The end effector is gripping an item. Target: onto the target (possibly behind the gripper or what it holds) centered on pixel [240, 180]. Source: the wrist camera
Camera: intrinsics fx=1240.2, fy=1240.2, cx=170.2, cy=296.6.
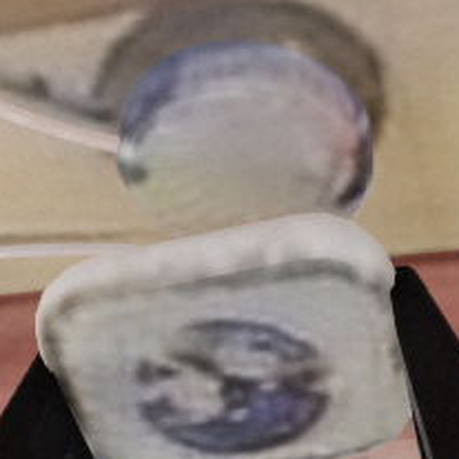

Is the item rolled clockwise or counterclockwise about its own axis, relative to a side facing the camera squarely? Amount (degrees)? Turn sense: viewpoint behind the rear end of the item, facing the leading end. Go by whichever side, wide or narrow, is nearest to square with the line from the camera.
13° counterclockwise

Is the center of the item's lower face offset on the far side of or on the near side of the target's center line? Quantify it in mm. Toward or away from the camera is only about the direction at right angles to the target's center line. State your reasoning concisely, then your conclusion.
Leading end at [229, 330], target at [240, 180]
Gap along the axis ≈ 18.9 mm
Pushed straight on, it lands at [240, 223]
Its miss has a component of 42.8 px to the far side
Scale that way ≈ 4.77 px/mm
Offset = 42.8 / 4.77 = 9.0 mm
Final answer: 9.0 mm to the far side

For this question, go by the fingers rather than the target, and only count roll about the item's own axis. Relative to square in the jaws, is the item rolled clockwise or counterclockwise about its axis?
Counterclockwise

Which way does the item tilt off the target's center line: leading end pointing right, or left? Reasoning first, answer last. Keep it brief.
Leading end at [229, 330]
10 mm back along its center line: [230, 384]
If it were straight, that would be at [223, 392]
The difference has a component of 6.9 px right
At about 7.81 px/mm, that's 6.9 / 7.81 = 0.9 mm
Its rear end leans asin(0.9 / 10) = 5° that way, so its leading end points left
Final answer: Left

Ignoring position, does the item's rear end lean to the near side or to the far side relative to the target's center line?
Near side

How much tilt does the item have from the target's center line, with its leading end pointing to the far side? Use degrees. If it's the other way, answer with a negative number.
10

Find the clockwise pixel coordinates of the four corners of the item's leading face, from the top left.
[32, 263], [365, 193], [410, 390], [117, 442]

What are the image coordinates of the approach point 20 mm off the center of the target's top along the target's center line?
[227, 295]
